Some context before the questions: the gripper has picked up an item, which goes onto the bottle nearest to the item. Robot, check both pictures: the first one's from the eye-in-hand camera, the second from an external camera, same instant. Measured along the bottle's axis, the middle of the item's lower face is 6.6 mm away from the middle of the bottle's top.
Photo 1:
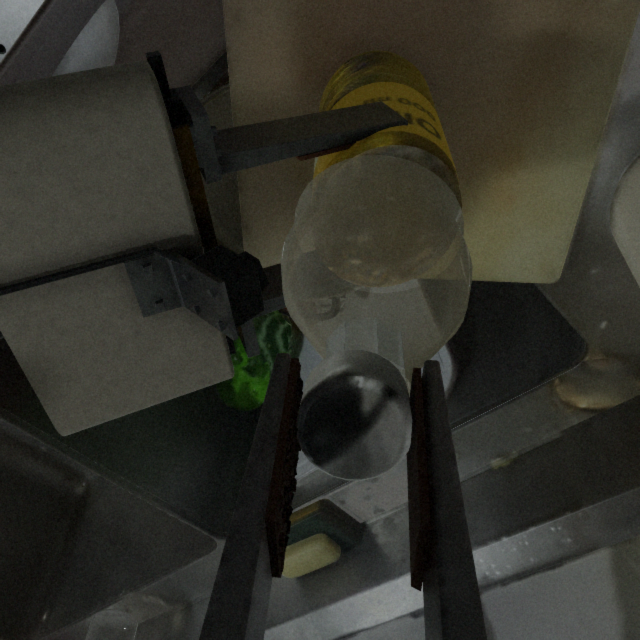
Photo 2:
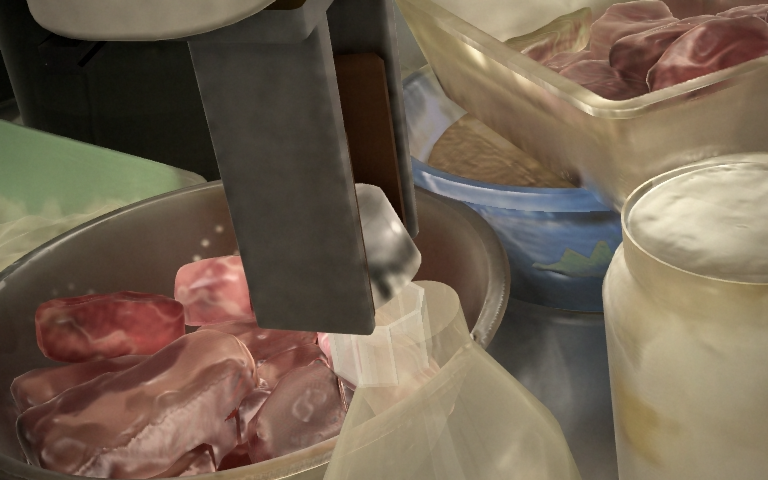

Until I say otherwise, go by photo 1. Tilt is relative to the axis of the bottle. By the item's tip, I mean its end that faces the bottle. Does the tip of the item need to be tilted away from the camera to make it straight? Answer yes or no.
no
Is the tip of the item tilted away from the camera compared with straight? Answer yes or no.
yes
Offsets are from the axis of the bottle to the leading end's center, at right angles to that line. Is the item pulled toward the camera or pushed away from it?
pulled
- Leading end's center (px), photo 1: (355, 399)
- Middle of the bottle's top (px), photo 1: (365, 384)
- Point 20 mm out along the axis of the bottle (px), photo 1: (366, 438)
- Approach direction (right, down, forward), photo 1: [0.05, -0.64, 0.77]
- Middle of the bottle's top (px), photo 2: (374, 302)
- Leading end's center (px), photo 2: (364, 285)
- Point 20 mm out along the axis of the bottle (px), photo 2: (362, 229)
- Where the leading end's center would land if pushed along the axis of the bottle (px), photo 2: (368, 309)
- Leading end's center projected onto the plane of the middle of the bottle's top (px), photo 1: (355, 382)
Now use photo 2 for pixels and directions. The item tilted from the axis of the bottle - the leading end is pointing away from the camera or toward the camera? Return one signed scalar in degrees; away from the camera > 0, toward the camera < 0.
-7
